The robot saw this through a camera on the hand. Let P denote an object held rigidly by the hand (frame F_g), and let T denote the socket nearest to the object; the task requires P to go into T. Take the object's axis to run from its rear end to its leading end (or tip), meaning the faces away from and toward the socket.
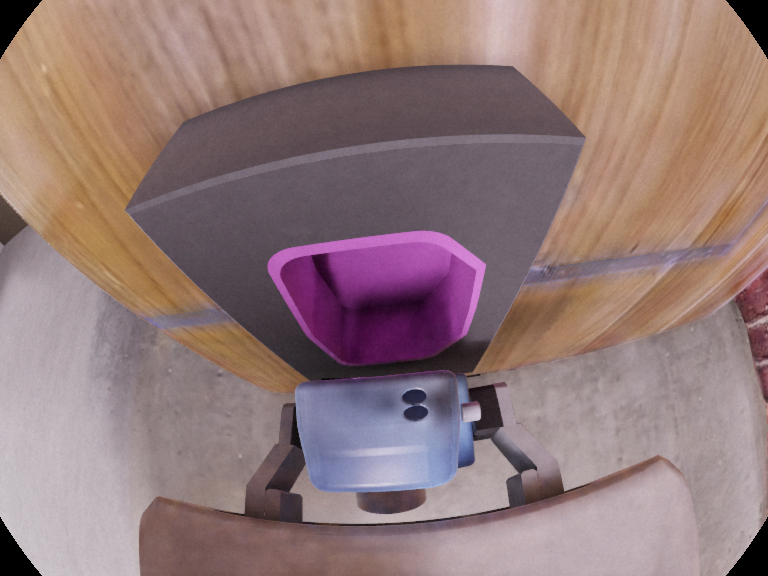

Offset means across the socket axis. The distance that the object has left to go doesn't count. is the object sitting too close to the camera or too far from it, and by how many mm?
too far from the camera, 16.0 mm
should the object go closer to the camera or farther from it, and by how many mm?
closer to the camera, 16.0 mm
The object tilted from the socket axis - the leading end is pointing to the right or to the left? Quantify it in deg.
left, 1°
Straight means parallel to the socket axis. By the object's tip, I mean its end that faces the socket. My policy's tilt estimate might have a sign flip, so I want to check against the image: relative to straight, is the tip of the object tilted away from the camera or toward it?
The tip is tilted toward the camera.
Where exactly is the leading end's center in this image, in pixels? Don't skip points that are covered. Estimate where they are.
[391, 377]
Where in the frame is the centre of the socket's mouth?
[387, 323]
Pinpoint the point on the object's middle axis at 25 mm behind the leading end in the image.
[397, 442]
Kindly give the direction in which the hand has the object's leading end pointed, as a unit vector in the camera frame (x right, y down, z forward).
[-0.09, -0.94, 0.32]
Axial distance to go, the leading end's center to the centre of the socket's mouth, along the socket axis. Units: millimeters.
15.1 mm
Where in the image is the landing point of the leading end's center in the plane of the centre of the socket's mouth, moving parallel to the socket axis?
[388, 340]
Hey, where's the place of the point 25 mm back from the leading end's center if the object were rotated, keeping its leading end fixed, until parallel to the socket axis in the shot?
[397, 443]
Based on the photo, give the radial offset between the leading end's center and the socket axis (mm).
16.0 mm
